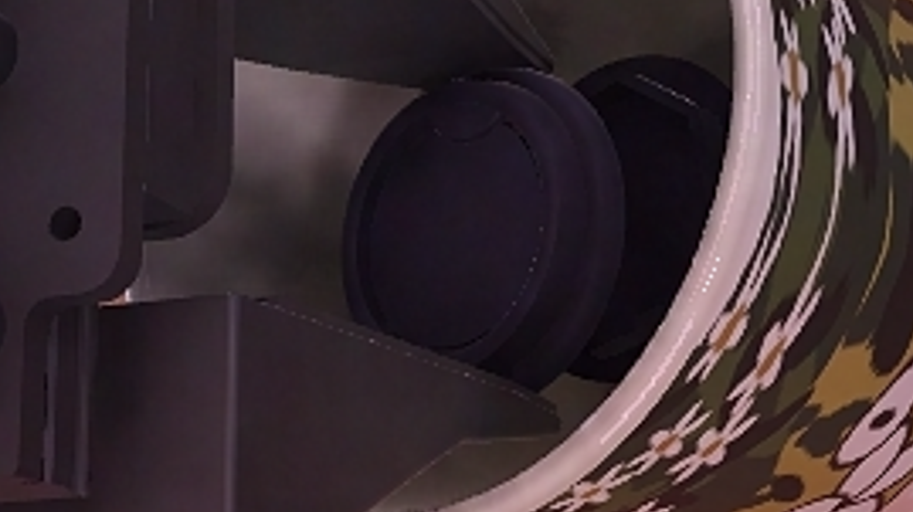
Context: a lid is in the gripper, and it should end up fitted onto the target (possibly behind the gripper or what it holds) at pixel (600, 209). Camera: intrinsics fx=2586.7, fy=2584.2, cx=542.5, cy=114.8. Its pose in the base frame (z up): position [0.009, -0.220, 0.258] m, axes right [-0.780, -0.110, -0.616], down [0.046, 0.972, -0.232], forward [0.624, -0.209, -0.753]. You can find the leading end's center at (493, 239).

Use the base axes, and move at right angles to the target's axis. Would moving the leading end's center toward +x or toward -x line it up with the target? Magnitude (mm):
-x, 5.7 mm

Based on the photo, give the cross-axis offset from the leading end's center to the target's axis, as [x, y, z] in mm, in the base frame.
[-5.7, -5.1, 0.0]

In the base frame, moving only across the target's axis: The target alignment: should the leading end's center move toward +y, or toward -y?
-y

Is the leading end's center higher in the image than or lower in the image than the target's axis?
Lower

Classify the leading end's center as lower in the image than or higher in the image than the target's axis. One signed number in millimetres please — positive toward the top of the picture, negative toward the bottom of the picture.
-6.4

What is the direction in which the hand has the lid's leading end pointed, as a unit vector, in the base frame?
[-0.06, -0.02, -1.00]

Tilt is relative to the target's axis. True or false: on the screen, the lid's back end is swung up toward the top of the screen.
False

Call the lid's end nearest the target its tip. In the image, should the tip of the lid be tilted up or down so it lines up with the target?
down

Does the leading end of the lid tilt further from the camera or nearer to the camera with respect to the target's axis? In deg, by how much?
Nearer, 3 degrees

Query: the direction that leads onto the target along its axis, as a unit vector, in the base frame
[0.00, 0.00, -1.00]

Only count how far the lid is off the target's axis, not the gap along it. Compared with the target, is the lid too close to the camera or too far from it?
Too far

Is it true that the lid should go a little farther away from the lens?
No

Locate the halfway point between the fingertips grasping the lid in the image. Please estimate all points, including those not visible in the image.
(501, 257)

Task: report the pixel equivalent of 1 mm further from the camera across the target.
7.4

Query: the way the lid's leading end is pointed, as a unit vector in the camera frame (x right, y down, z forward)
[0.67, 0.21, 0.72]

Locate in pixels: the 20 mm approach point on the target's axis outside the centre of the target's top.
(479, 168)

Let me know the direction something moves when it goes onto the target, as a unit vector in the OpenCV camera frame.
[0.62, 0.23, 0.75]

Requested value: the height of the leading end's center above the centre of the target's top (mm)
10.0 mm

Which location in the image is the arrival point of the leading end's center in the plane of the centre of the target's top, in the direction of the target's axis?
(552, 258)

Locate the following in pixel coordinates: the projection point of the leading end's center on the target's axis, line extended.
(541, 189)

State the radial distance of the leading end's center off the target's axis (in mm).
7.7 mm
